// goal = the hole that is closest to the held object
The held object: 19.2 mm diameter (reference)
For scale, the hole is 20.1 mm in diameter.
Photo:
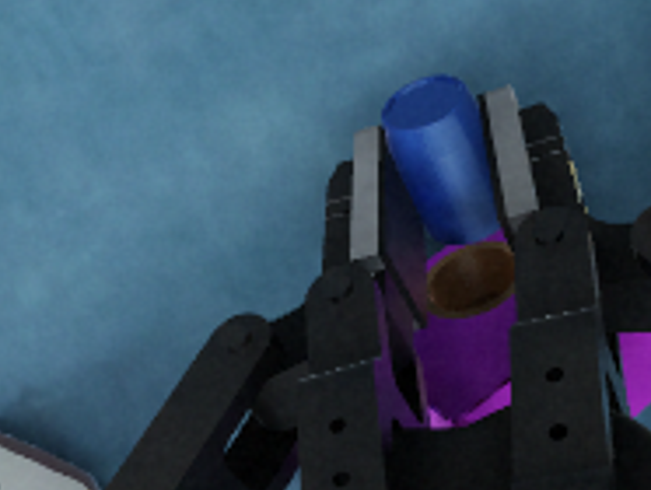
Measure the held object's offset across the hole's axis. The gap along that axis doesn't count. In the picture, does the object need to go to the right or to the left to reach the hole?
It needs to go to the left.
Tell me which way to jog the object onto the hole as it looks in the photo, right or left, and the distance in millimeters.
Left, 5.1 millimeters
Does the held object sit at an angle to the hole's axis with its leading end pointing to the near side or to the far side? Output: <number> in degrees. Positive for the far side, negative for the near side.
+5
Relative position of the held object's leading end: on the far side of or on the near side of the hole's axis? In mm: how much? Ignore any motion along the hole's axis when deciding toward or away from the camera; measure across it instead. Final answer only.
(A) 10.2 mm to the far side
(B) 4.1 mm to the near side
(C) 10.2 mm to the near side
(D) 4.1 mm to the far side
B
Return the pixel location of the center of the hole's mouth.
(472, 278)
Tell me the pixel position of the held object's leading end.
(470, 212)
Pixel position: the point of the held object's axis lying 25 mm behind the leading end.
(430, 117)
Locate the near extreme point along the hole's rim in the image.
(483, 305)
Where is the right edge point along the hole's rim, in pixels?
(515, 260)
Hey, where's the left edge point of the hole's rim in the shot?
(429, 296)
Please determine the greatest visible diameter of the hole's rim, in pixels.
93 px
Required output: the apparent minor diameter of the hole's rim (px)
55 px
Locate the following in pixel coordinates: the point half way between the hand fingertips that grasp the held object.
(450, 163)
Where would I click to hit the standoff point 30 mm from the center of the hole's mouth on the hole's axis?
(424, 169)
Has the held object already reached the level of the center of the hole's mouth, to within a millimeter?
no
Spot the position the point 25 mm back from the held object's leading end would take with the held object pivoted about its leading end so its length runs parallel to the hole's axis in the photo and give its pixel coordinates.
(428, 111)
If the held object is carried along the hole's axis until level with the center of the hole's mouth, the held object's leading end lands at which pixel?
(499, 279)
